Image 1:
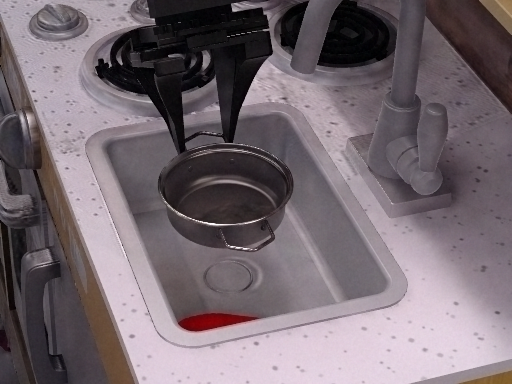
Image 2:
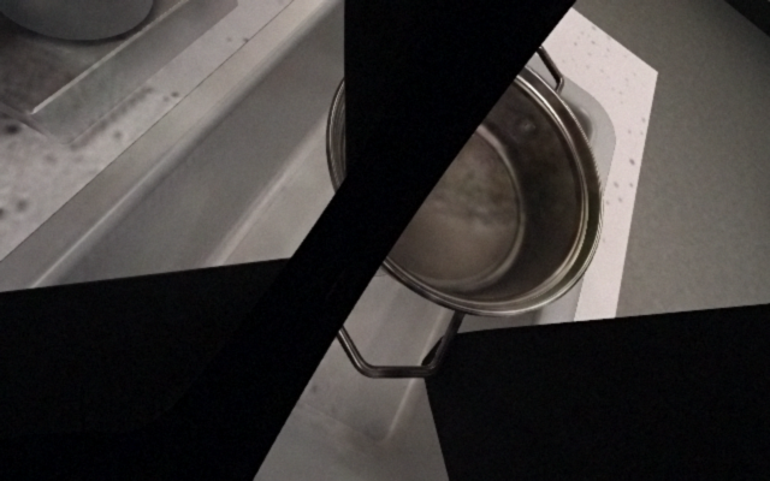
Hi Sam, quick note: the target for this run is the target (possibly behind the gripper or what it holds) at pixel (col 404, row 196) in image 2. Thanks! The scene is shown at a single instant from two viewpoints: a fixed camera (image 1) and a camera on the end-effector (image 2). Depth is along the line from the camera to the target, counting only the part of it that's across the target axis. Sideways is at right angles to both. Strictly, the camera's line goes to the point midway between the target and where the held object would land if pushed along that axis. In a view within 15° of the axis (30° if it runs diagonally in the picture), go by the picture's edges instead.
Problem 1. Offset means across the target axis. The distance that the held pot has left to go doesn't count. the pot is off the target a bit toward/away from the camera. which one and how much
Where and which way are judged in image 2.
away, 11 mm
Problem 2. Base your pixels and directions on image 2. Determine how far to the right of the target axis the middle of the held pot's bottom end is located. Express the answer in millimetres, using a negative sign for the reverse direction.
11
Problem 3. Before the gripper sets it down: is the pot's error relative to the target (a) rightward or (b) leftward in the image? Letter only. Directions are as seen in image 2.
a
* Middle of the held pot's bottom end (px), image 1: (226, 214)
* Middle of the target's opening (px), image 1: (238, 209)
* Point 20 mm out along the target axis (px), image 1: (239, 188)
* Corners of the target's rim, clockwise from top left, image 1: (99, 139), (285, 108), (397, 289), (181, 335)
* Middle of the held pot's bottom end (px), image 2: (440, 194)
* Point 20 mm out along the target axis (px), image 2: (422, 174)
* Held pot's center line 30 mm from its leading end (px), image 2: (483, 157)
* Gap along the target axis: 4 mm
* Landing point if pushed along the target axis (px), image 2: (436, 198)
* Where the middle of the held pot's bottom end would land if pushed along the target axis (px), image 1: (225, 218)
